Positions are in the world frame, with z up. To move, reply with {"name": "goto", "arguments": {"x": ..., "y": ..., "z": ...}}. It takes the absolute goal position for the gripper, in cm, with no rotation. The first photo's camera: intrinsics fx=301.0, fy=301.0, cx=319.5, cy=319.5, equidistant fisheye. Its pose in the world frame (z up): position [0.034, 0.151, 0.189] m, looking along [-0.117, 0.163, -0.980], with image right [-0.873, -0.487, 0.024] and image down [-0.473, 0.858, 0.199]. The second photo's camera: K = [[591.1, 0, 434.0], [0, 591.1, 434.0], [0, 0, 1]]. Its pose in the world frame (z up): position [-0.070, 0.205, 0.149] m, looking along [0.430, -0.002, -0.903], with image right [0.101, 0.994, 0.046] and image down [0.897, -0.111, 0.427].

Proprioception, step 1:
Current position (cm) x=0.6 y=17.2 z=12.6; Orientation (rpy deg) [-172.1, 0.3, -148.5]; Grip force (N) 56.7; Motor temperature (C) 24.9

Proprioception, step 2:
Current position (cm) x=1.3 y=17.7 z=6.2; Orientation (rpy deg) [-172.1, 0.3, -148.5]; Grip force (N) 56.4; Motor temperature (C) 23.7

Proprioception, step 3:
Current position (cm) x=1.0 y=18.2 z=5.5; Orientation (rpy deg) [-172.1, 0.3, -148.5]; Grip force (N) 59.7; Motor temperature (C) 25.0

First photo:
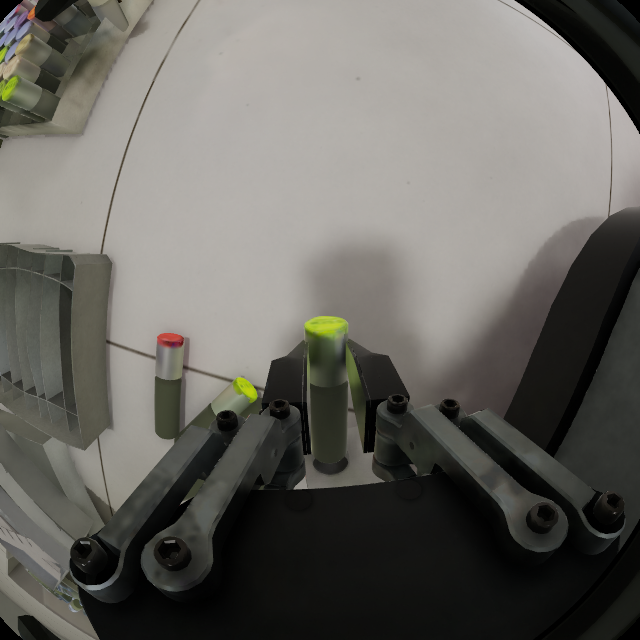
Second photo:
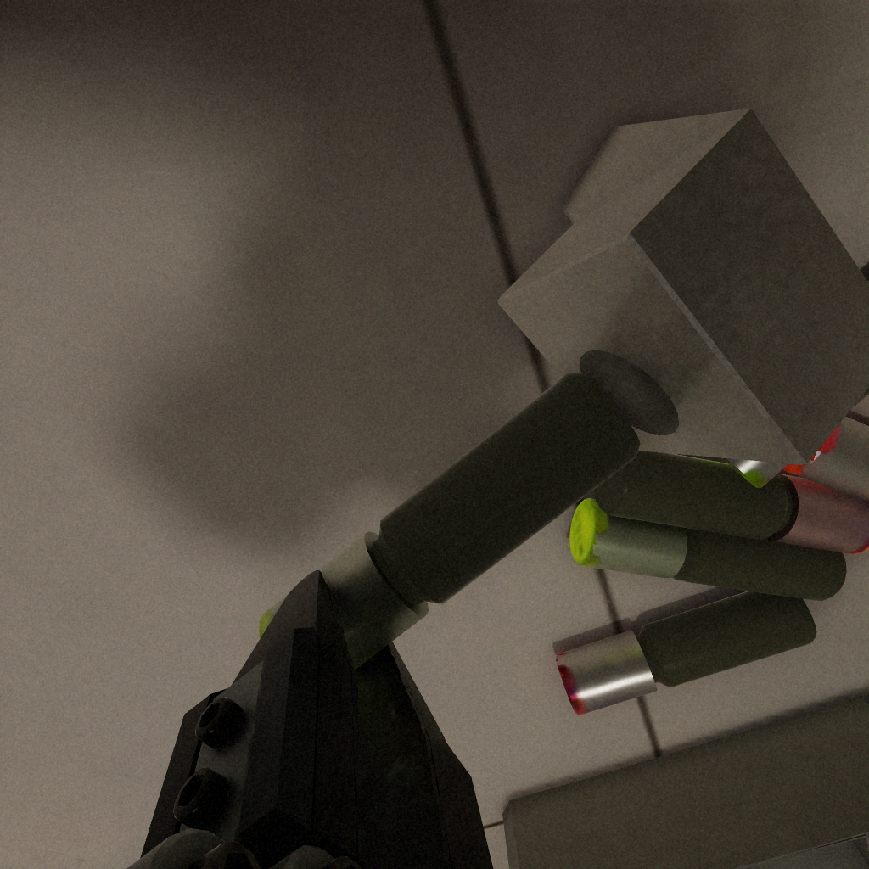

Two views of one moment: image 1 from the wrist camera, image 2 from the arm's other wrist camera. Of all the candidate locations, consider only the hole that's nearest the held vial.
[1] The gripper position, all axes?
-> x=1.0 y=18.2 z=5.5
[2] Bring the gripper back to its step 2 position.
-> {"name": "goto", "arguments": {"x": 1.3, "y": 17.7, "z": 6.2}}
